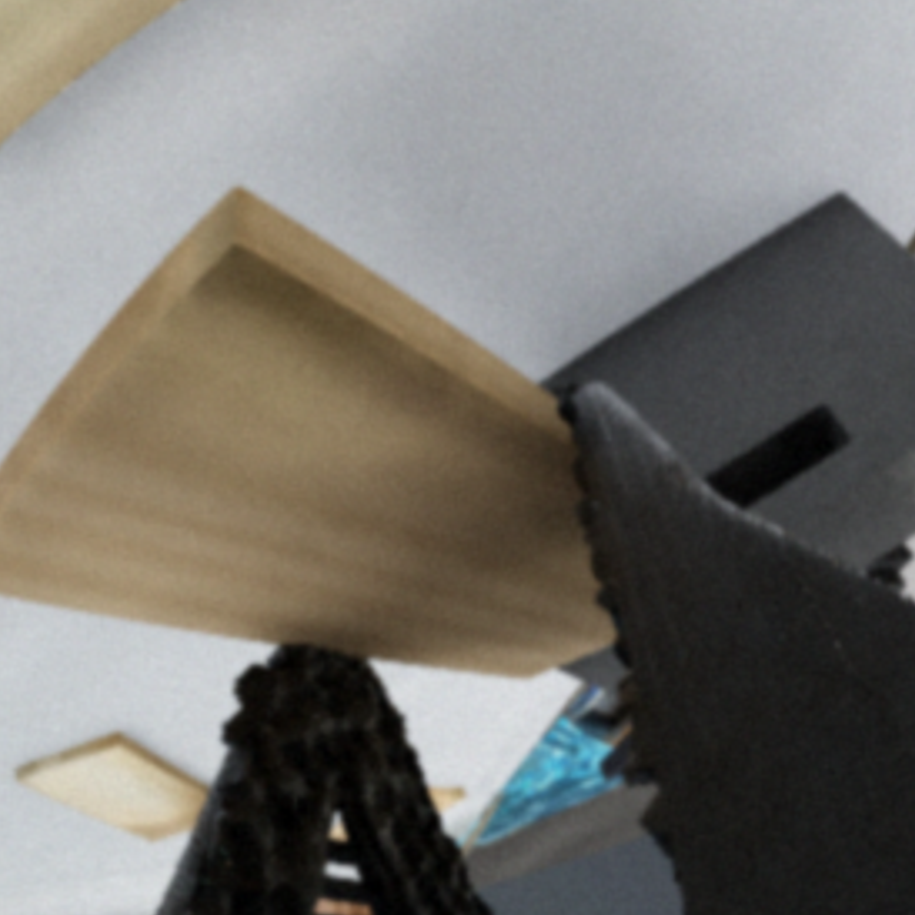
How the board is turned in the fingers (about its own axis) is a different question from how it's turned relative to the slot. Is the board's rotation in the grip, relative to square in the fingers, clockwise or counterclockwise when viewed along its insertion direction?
Clockwise
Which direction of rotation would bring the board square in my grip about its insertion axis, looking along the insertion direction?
Counterclockwise
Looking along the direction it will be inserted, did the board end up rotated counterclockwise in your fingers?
No
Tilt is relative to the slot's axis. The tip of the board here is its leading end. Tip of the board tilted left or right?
Right
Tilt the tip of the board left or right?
Left
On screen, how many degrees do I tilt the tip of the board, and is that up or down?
7°, down
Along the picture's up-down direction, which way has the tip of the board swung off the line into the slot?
Upward
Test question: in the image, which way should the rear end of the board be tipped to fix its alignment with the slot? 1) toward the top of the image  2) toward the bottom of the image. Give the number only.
1
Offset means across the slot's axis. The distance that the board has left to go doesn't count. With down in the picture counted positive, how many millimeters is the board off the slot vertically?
24 mm
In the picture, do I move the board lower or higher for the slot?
Move it higher in the picture.
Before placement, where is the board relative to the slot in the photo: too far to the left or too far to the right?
It's too far to the left.
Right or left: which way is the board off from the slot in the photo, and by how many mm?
Left, 16 mm
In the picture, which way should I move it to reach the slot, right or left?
right
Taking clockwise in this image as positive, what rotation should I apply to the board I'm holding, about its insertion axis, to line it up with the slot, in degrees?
-10°
